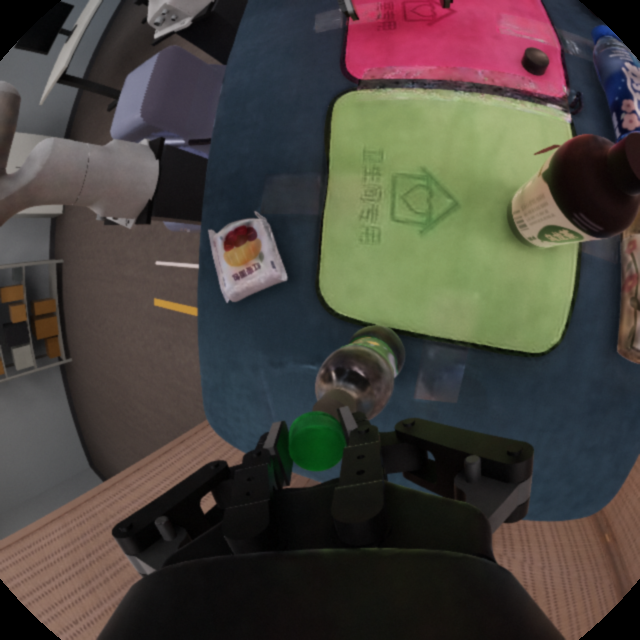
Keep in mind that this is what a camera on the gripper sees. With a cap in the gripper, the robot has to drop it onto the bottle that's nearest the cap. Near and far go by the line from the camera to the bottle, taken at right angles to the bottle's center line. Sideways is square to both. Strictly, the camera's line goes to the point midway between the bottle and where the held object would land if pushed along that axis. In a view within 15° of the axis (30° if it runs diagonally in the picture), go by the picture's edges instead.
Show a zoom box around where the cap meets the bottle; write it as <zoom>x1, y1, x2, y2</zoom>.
<zoom>280, 390, 380, 490</zoom>
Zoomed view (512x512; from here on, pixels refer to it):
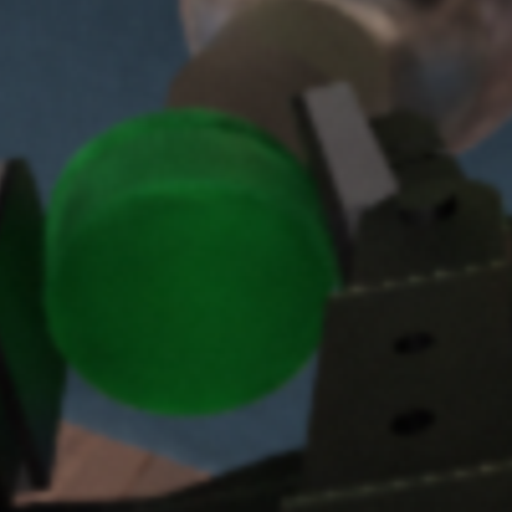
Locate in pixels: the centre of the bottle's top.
(259, 133)
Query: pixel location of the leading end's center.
(183, 226)
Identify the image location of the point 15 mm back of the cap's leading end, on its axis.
(190, 297)
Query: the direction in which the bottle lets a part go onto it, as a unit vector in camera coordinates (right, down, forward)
[0.38, -0.17, 0.91]
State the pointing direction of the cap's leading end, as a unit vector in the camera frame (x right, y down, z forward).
[-0.06, -0.12, 0.99]
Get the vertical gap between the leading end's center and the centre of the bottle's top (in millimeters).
23.0 mm
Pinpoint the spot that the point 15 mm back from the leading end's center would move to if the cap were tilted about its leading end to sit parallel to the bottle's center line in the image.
(125, 297)
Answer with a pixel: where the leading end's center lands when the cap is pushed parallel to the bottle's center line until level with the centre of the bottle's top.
(256, 133)
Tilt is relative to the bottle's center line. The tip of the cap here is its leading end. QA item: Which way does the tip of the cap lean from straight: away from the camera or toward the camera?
The tip leans 17.2° away from the camera.
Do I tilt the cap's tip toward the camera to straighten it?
Yes.
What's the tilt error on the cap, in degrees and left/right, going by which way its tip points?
20.2° left
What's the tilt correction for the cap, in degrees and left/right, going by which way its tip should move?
20.2° right
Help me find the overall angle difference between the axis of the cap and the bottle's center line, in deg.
26.3°
